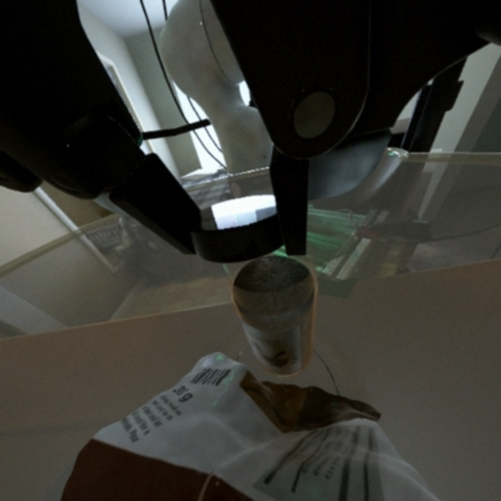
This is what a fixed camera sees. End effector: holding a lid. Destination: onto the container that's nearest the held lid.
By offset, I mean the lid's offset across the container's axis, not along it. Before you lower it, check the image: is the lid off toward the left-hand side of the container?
Yes
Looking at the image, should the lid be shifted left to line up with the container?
No
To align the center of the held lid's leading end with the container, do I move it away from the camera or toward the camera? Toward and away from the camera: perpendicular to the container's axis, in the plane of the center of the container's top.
toward
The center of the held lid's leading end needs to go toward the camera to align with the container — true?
yes
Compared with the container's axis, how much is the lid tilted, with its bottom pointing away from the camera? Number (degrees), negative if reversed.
-5
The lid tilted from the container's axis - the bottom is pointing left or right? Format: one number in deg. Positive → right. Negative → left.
-1
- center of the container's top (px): [270, 278]
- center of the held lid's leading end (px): [243, 235]
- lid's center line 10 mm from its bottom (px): [238, 214]
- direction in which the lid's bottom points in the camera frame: [0.18, 0.85, 0.50]
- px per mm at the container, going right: 2.0
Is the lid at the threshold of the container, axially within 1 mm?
no
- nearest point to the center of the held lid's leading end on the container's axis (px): [264, 242]
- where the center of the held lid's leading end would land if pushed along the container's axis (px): [252, 268]
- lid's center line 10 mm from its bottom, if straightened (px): [238, 215]
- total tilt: 5 deg
